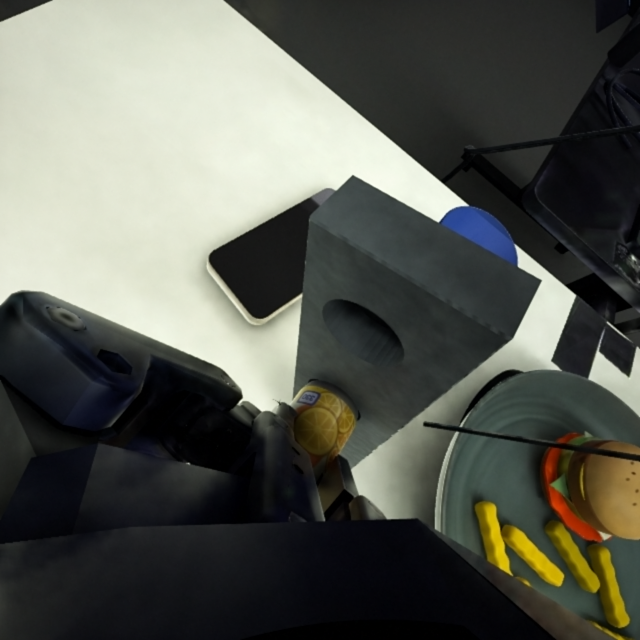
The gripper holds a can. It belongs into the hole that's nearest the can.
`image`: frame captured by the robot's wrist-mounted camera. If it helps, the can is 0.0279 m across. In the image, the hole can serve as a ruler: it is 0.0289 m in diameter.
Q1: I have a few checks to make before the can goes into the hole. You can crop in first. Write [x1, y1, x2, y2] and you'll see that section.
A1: [290, 340, 420, 470]
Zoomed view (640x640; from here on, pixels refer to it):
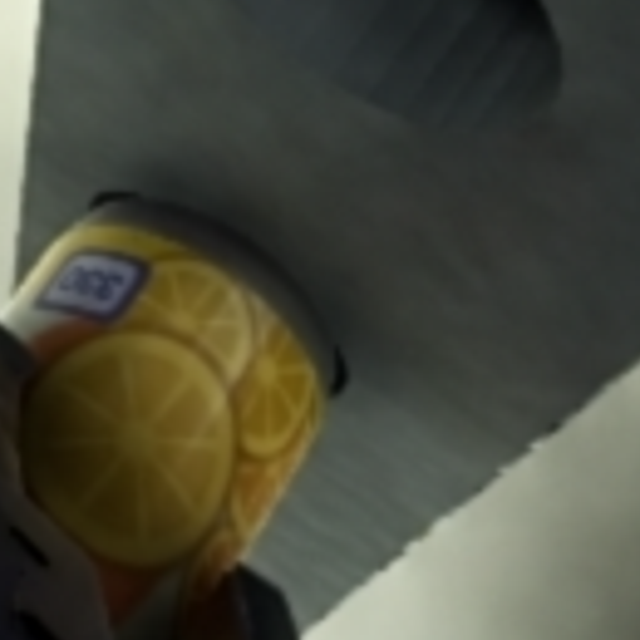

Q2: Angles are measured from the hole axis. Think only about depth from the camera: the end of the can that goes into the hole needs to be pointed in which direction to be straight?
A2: Toward the camera

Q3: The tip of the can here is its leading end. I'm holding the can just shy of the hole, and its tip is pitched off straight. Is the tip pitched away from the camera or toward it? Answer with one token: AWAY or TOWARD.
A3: AWAY

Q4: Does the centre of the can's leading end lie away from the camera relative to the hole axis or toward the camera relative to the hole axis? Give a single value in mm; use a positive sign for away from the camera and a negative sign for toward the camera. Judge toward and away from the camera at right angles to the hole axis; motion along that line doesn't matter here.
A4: -6.5

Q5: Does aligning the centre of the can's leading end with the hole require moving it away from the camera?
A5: yes

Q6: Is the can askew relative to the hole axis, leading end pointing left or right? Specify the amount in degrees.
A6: left, 1.8°
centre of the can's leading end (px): (204, 306)
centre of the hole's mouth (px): (215, 295)
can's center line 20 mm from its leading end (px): (87, 481)
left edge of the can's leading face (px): (82, 218)
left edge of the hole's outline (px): (90, 201)
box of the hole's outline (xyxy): [89, 191, 347, 396]
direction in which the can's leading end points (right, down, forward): [0.50, -0.57, 0.65]
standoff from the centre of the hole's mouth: 3.5 mm
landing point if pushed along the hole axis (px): (226, 275)
